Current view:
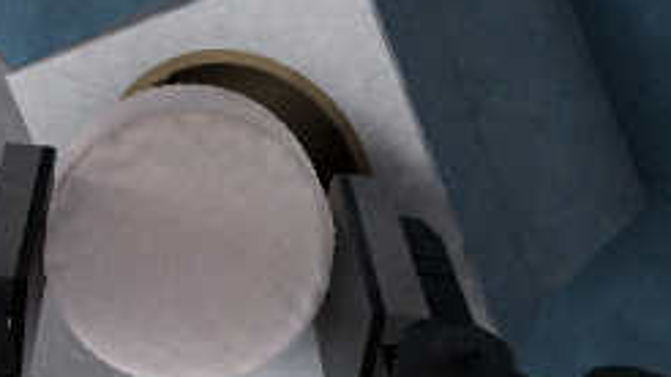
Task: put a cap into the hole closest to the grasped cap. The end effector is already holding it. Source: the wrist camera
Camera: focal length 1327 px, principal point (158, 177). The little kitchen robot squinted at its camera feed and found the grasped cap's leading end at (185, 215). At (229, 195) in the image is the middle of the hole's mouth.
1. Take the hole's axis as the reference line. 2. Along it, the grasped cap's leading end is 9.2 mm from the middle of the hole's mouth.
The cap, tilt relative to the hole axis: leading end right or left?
Left
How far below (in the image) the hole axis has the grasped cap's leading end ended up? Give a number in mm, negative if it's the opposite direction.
1
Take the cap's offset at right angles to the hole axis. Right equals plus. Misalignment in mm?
-3 mm
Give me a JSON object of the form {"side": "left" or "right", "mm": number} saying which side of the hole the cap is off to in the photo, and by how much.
{"side": "left", "mm": 3}
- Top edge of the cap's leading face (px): (186, 82)
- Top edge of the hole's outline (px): (231, 63)
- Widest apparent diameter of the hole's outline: 270 px
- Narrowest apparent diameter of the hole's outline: 240 px
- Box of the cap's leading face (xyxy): [51, 83, 320, 340]
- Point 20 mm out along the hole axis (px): (180, 240)
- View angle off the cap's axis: 18 degrees
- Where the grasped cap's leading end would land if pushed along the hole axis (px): (207, 196)
